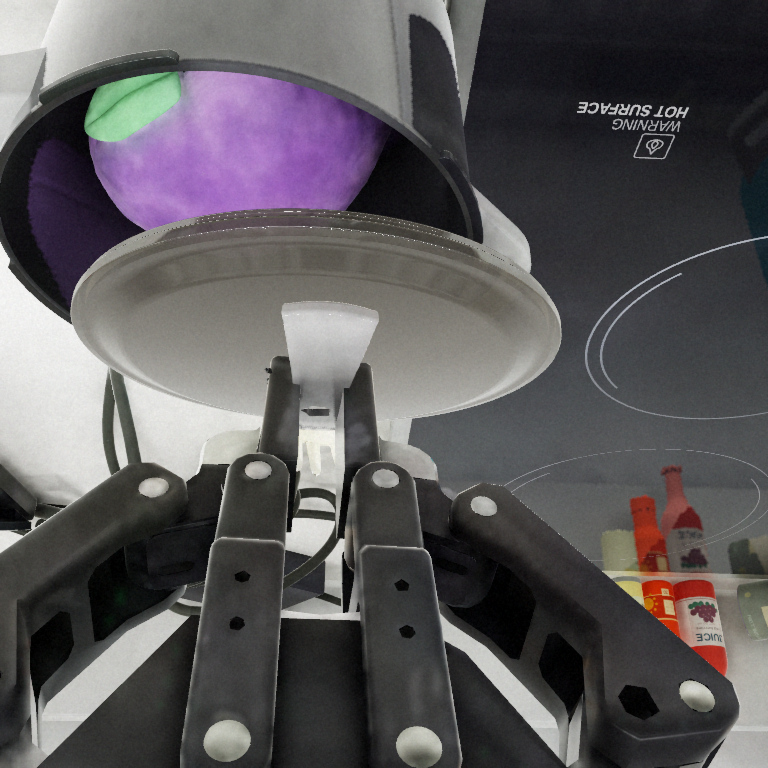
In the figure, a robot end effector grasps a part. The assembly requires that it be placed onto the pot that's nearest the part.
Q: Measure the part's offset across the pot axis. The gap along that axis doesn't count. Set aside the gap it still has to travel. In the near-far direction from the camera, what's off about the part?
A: It's too far from the camera.
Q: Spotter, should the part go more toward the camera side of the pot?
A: Yes
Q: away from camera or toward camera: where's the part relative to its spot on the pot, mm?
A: away from camera, 4.5 mm
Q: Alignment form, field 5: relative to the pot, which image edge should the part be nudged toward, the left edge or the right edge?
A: Left edge
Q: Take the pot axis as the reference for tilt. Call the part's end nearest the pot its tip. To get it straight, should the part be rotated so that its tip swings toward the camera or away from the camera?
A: Away from the camera
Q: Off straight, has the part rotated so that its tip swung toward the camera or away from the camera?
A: Toward the camera
